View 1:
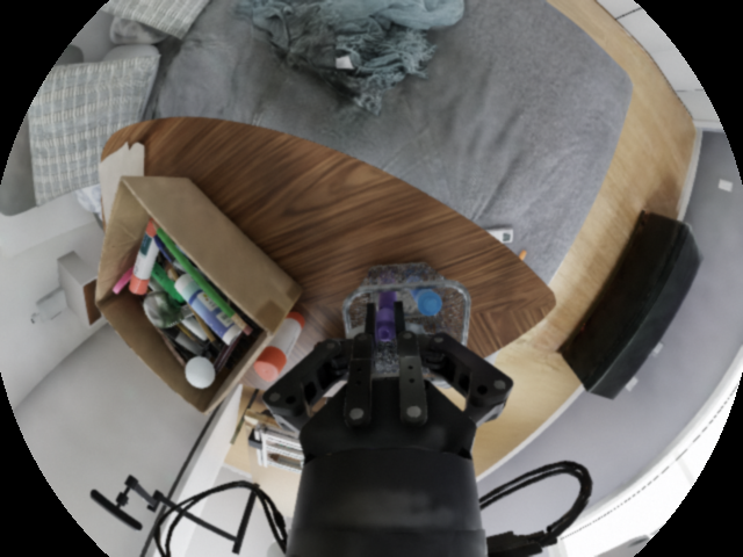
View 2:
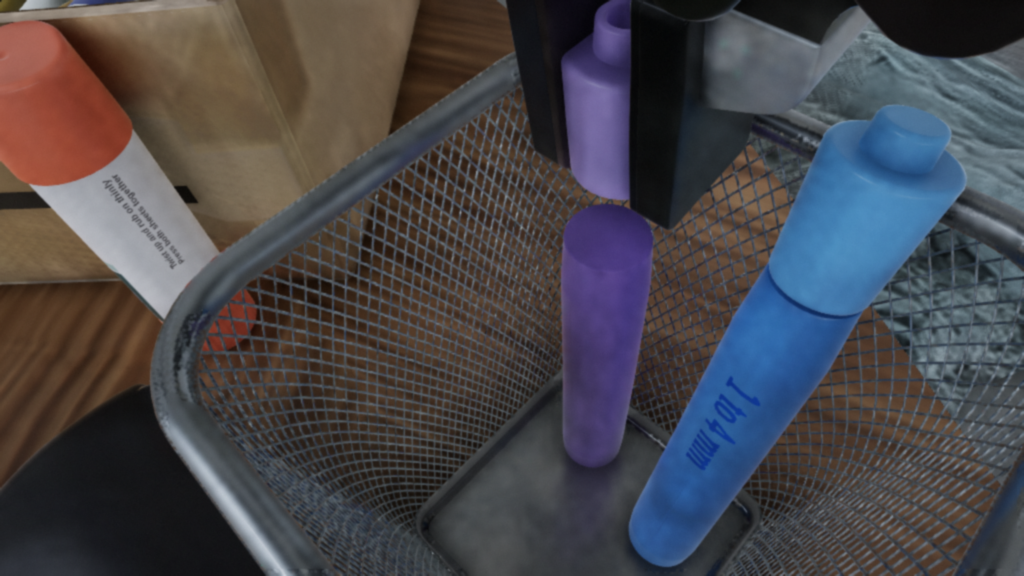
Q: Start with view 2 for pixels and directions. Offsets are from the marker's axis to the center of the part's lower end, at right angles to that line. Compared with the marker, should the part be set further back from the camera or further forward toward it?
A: Further forward

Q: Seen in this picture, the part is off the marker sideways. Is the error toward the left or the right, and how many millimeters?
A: Toward the right, 1 mm

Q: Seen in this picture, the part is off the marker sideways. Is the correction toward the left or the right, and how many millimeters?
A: Toward the left, 1 mm
